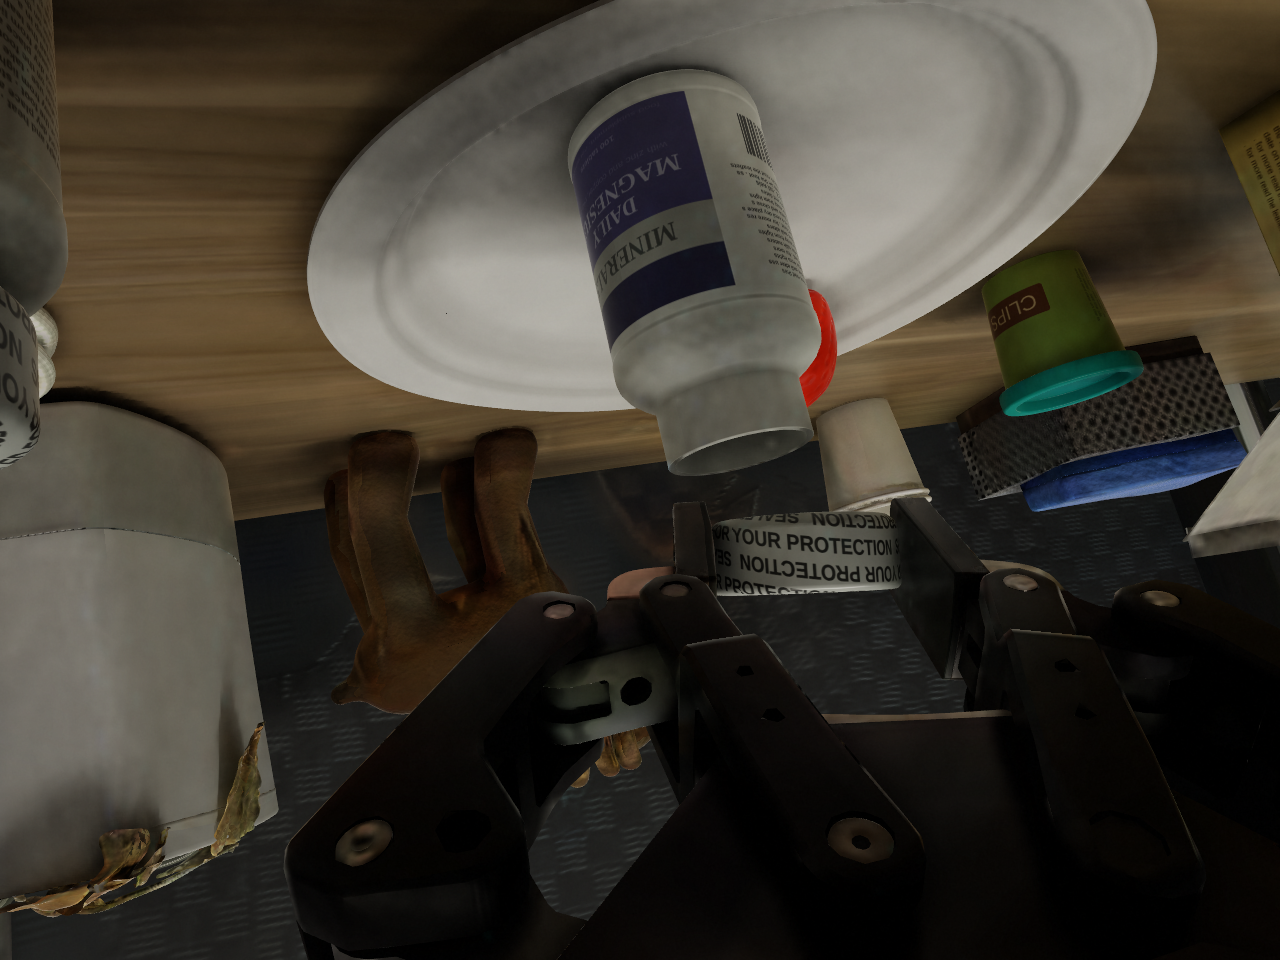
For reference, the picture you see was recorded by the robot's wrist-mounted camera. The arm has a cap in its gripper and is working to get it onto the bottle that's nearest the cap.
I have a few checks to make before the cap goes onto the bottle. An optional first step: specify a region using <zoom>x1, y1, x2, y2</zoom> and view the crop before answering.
<zoom>640, 330, 1070, 760</zoom>
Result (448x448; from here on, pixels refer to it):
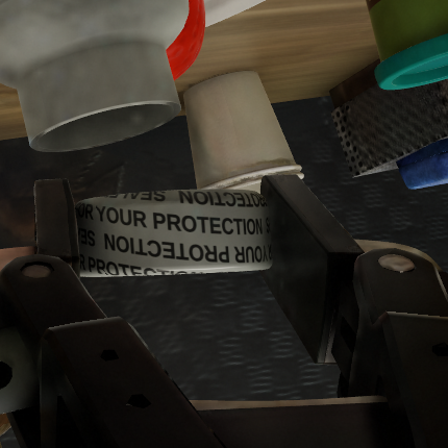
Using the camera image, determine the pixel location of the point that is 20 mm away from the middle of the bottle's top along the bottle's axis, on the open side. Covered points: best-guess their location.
(128, 222)
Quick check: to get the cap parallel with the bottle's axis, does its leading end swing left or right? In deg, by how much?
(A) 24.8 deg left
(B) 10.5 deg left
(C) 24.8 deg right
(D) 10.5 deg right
B
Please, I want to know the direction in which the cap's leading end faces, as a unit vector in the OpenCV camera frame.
[-0.04, -0.99, 0.14]
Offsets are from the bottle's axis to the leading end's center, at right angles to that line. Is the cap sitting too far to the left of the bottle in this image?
No
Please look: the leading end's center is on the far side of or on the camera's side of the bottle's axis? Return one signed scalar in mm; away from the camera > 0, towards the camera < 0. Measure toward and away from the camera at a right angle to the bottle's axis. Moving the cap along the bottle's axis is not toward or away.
3.3
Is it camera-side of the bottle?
No.
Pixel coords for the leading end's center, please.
(165, 198)
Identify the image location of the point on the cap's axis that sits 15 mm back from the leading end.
(170, 271)
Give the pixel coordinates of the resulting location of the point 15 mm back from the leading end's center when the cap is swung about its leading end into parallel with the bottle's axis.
(184, 270)
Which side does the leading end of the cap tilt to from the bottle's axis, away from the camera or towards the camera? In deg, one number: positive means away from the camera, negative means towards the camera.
-2.9
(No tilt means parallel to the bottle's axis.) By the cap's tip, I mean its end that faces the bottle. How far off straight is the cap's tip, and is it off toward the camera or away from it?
2.9°, toward the camera
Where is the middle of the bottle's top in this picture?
(105, 128)
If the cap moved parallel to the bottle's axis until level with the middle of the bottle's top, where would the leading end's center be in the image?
(145, 122)
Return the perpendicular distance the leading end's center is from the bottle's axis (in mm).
9.0 mm
